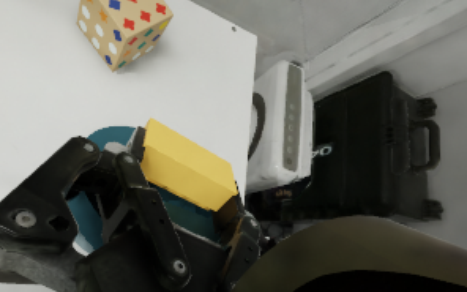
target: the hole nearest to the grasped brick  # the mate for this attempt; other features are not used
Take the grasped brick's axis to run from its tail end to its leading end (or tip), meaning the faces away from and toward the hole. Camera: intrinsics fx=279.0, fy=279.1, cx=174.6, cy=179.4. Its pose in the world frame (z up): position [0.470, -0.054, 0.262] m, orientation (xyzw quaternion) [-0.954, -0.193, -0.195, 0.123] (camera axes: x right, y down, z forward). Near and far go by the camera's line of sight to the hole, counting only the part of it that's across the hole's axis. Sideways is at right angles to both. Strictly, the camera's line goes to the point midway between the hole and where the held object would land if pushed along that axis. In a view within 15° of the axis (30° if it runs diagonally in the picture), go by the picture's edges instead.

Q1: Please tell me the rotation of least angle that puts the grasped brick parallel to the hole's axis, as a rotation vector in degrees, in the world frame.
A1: [-1, 0, 0]
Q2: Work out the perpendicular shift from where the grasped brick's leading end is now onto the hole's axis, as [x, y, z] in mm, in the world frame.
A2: [0.8, 1.1, -0.8]
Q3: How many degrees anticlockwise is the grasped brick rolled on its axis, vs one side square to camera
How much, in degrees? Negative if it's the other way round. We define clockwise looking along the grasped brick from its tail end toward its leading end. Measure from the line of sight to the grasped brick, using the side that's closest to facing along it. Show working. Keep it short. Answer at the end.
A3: Across its leading end, its midline runs from (133,159) to (208,198)
Square to the camera, that would run from (138,152) to (207,208)
So it's rolled about 21° anticlockwise
Answer: +21
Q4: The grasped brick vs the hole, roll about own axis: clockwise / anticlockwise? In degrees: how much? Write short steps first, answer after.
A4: Across its leading end, its midline runs from (133,159) to (208,198)
Matched to the hole, that would run from (132,162) to (208,195)
So it's rolled about 6° clockwise
Answer: clockwise, 6°
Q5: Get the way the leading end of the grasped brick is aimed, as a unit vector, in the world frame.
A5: [-0.01, -0.59, -0.81]
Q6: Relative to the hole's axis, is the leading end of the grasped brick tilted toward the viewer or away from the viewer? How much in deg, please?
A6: 0°
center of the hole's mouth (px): (168,186)
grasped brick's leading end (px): (172,180)
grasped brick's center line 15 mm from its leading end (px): (185,164)
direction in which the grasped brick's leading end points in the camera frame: [-0.53, 0.65, 0.54]
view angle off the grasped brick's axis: 57°
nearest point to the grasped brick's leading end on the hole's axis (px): (174,179)
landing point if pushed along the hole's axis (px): (167,186)
